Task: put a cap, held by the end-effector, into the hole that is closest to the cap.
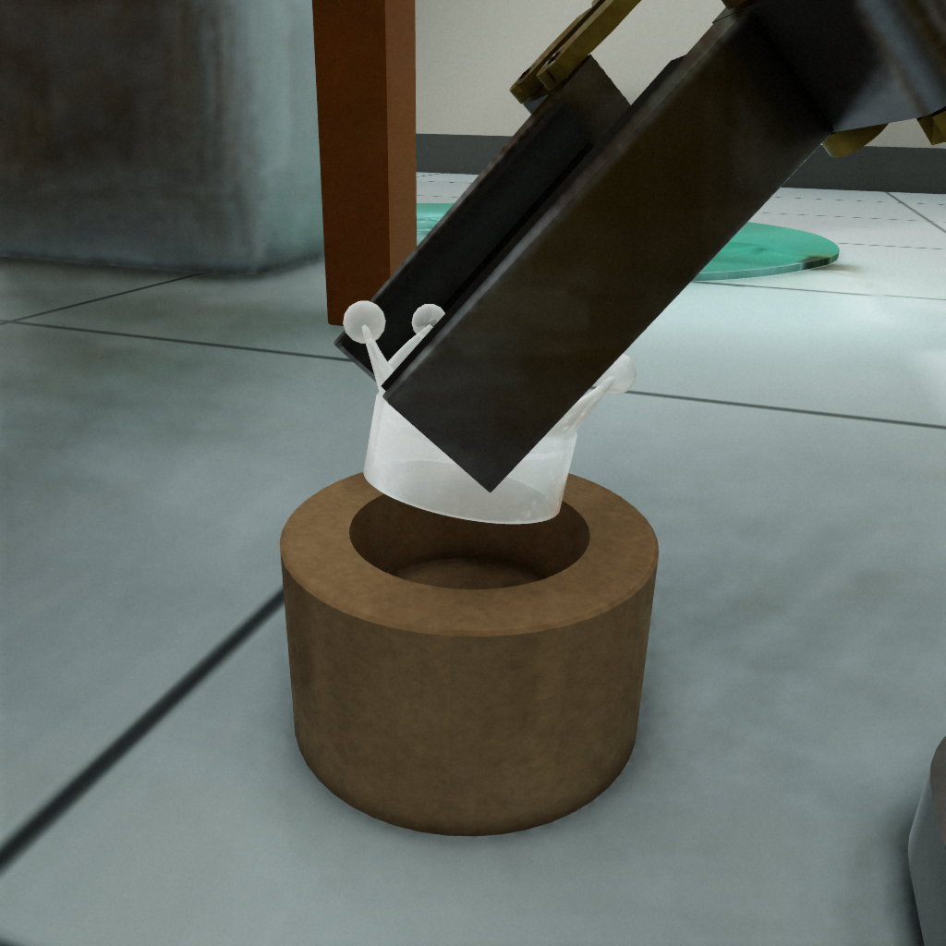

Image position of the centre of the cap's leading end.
(462, 488)
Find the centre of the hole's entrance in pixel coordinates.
(469, 526)
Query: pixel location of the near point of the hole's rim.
(469, 589)
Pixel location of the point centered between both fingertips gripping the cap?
(395, 407)
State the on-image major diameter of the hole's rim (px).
240 px
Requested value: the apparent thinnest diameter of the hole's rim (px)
110 px
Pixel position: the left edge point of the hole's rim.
(350, 524)
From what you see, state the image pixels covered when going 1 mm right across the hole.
5.3
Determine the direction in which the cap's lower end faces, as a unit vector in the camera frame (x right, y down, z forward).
[-0.19, 0.95, 0.25]
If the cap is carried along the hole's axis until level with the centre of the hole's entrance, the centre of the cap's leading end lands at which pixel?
(461, 512)
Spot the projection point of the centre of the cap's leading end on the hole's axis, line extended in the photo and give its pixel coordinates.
(470, 502)
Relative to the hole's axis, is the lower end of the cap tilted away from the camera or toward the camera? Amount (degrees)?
toward, 8°
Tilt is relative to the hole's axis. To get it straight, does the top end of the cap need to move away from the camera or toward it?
Toward
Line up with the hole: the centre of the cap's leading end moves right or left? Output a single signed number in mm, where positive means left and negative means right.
-2
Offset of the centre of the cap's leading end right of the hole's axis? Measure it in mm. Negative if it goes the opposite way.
-2
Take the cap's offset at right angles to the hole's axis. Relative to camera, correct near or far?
Near
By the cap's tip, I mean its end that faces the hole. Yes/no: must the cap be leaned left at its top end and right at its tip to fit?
yes
